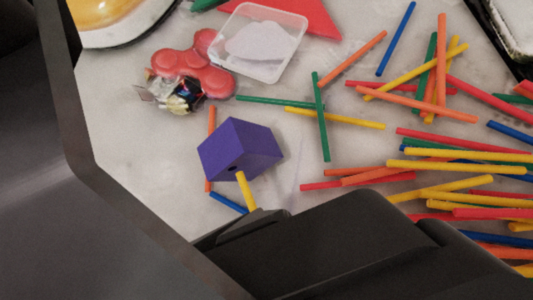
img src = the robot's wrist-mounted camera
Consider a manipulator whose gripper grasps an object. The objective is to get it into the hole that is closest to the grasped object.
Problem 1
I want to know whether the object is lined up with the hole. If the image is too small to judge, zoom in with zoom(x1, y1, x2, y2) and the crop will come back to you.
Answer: zoom(180, 130, 280, 230)
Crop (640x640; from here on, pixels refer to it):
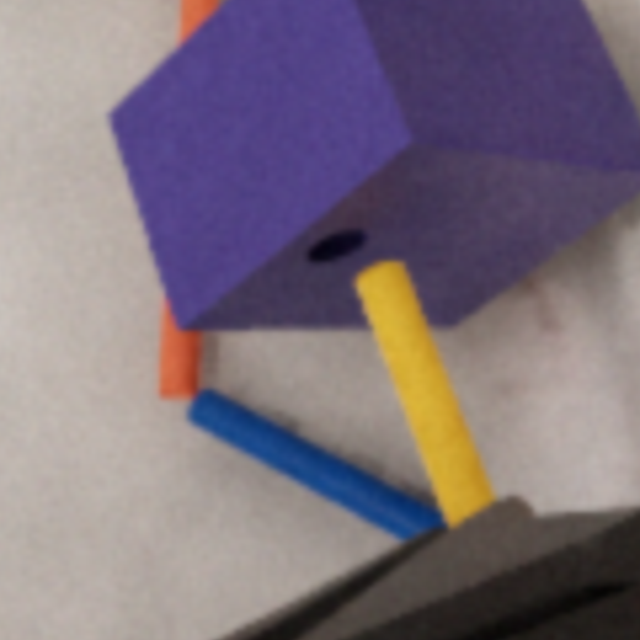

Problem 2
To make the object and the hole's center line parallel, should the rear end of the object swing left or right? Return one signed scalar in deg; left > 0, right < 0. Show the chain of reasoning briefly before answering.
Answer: Leading end at (378, 270)
20 mm back along its center line: (455, 469)
If it were straight, that would be at (454, 466)
The difference has a component of 0.1 px right
At about 11.31 px/mm, that's 0.1 / 11.31 = 0.0 mm
Its rear end leans asin(0.0 / 20) = 0° that way
=> 0

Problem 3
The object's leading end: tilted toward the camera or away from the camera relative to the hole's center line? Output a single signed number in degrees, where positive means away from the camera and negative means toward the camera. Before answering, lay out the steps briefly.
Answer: If it were straight, the object would be seen about 69° from end-on
It's seen about 73° from end-on
Its rear end leans 73 - 69 = 4° away from the camera, so its leading end points toward the camera
=> -4

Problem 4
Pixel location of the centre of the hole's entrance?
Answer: (337, 246)

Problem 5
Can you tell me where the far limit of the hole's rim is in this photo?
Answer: (342, 257)

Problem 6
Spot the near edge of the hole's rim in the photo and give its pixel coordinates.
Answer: (332, 234)

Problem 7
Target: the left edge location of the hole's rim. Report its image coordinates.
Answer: (307, 258)

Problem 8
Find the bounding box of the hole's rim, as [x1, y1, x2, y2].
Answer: [307, 229, 367, 262]

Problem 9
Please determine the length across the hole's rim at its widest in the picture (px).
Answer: 64 px

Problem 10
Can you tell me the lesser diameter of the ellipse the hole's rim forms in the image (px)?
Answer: 24 px

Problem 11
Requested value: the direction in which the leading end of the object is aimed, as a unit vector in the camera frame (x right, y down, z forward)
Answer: [-0.38, -0.86, 0.33]

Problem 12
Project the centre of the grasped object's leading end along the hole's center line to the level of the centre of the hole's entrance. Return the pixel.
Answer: (362, 228)
